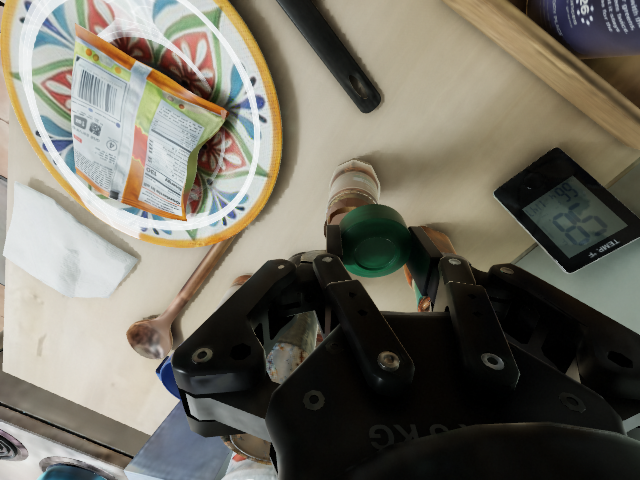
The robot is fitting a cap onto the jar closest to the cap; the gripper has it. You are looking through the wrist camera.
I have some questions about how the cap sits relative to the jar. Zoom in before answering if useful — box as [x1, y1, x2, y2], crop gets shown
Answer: [320, 140, 460, 280]
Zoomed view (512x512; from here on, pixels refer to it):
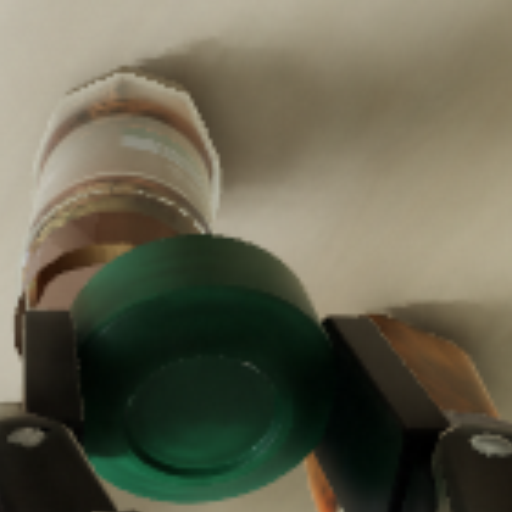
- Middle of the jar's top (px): [109, 336]
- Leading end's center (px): [186, 342]
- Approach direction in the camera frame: [0.13, -0.48, 0.87]
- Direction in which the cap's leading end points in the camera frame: [0.02, -0.60, 0.80]
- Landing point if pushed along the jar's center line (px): [184, 295]

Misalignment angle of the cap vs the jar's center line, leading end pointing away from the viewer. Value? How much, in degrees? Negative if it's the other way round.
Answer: -8

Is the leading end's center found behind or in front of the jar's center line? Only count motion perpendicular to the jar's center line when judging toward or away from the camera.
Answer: In front

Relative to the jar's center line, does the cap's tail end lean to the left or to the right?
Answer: Right

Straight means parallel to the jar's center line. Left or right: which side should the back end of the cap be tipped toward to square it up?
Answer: Left
